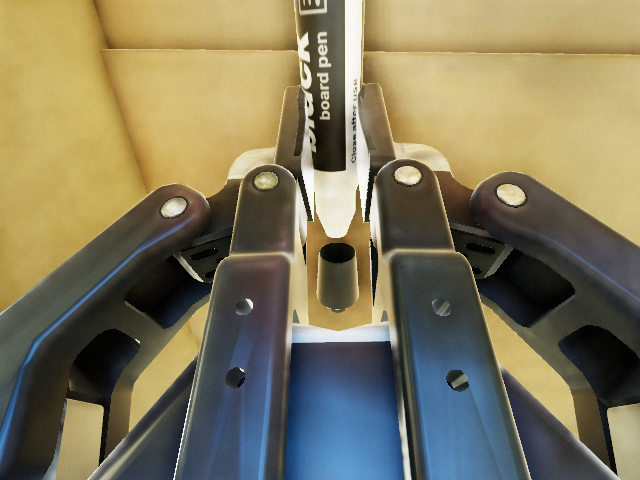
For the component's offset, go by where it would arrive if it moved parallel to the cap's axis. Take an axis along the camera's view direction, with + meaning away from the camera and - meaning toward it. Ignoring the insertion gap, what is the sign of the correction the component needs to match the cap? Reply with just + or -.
+

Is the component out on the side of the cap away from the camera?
No

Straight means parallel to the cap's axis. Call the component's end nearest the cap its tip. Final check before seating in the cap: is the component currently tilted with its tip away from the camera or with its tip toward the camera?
It is tilted with its tip 3° away from the camera.

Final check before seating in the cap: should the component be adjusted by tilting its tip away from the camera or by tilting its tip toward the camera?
It should be adjusted by tilting its tip 3° toward the camera.

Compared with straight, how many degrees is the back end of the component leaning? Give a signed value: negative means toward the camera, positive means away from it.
-3°
